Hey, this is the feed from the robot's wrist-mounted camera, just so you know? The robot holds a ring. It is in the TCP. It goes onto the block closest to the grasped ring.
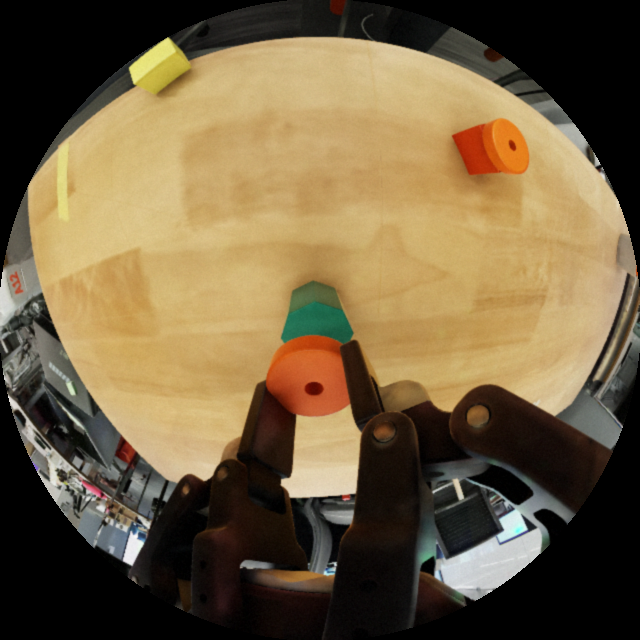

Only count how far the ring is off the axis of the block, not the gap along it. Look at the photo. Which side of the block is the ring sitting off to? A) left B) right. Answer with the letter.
A

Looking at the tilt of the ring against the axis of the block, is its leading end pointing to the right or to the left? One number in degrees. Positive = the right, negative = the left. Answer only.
+1.8

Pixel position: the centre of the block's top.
(317, 336)

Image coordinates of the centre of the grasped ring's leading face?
(313, 372)

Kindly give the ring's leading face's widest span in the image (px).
87

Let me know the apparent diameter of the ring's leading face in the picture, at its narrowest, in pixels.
67

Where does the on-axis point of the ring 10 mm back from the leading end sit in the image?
(313, 388)

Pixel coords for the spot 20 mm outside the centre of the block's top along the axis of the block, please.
(318, 358)

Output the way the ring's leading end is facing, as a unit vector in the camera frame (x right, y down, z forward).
[-0.02, -0.44, 0.90]

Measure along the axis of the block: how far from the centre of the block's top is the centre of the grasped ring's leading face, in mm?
30.9 mm

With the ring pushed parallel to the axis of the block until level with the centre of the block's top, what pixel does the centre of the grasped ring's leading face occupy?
(311, 334)

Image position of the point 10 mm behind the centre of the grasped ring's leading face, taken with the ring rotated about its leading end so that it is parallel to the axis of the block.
(314, 388)

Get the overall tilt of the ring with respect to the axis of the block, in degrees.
1.9
